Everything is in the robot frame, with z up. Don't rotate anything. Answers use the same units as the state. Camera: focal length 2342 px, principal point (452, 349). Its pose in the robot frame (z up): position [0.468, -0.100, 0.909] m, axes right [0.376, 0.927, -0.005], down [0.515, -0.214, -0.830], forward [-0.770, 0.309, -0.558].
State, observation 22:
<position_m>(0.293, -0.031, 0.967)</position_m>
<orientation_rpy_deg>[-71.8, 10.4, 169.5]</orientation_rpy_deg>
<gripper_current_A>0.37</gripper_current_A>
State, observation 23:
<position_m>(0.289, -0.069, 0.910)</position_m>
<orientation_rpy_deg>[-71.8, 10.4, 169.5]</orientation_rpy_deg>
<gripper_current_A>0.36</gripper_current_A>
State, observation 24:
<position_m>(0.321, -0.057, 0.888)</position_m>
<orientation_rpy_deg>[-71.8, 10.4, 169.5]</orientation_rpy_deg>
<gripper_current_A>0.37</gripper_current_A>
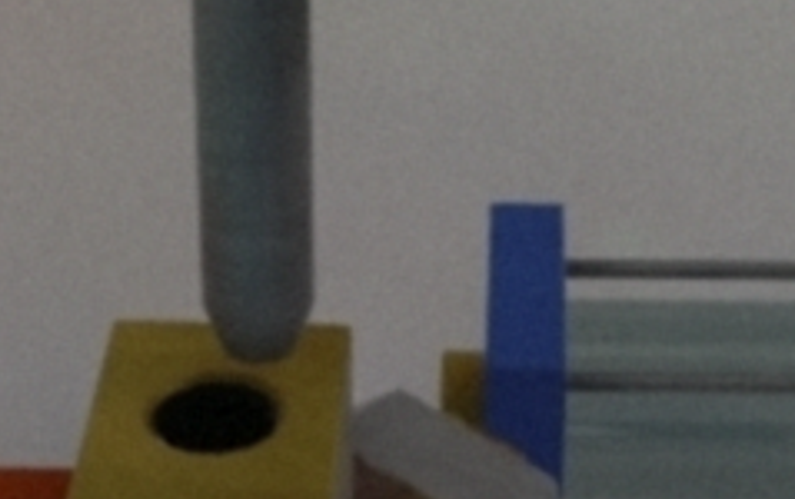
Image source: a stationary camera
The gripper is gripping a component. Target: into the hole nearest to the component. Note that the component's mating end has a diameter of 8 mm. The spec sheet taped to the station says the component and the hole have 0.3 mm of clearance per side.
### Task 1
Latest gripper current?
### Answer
0.37 A
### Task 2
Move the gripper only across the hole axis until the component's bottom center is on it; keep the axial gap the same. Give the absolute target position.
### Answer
(0.323, -0.061, 0.888)
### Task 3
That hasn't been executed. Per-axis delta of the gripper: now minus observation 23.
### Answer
(0.032, 0.012, -0.022)
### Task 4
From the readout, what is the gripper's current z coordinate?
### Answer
0.888 m
